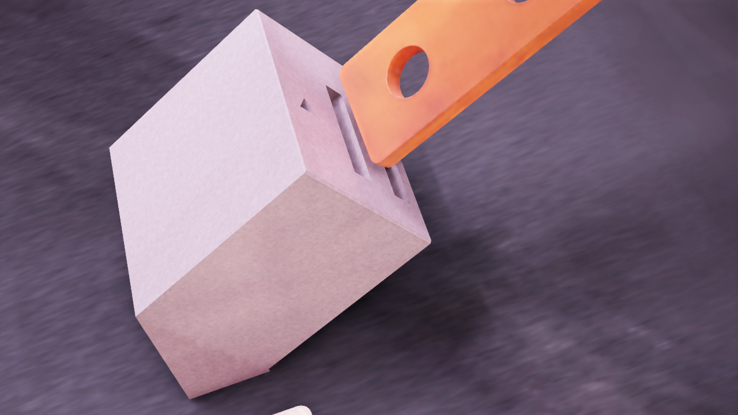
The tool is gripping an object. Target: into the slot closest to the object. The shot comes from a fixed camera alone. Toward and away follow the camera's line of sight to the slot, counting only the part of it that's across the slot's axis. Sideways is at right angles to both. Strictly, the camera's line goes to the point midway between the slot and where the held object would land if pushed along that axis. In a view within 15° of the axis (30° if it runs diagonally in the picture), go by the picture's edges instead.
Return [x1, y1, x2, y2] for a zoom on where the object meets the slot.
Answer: [240, 0, 520, 280]
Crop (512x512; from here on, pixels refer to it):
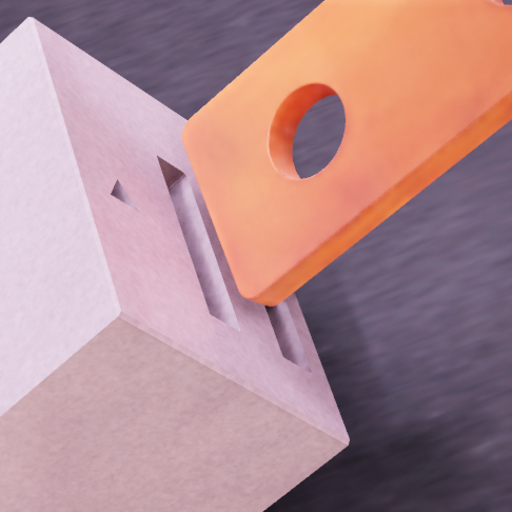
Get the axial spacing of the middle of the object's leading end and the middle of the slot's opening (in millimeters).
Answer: 4.4 mm
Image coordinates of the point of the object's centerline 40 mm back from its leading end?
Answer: (443, 36)
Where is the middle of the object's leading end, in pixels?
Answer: (221, 220)
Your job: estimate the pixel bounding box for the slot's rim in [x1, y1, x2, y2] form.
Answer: [156, 154, 241, 332]
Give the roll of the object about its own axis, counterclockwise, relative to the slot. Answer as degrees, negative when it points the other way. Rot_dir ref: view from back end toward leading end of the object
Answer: 10
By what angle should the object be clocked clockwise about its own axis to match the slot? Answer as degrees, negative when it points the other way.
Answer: 10
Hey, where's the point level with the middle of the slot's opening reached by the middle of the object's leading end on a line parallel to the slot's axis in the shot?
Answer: (198, 241)
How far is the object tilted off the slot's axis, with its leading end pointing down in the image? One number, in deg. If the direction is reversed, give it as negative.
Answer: -1
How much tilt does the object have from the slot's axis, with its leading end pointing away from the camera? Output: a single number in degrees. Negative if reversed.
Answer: 6
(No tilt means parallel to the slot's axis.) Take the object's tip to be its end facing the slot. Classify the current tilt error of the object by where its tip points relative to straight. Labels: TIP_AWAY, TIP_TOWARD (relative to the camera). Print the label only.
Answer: TIP_AWAY
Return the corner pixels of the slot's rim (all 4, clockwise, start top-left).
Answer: (156, 154), (186, 174), (241, 332), (210, 314)
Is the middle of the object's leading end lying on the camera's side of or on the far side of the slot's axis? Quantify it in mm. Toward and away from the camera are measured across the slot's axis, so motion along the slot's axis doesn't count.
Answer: Far side, 0.2 mm
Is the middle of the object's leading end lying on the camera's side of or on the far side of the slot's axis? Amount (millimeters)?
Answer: Far side, 0.2 mm
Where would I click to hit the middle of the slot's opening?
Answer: (197, 241)
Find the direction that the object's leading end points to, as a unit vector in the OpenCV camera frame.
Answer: [-0.69, 0.54, 0.48]
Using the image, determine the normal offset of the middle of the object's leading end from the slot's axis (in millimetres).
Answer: 0.2 mm
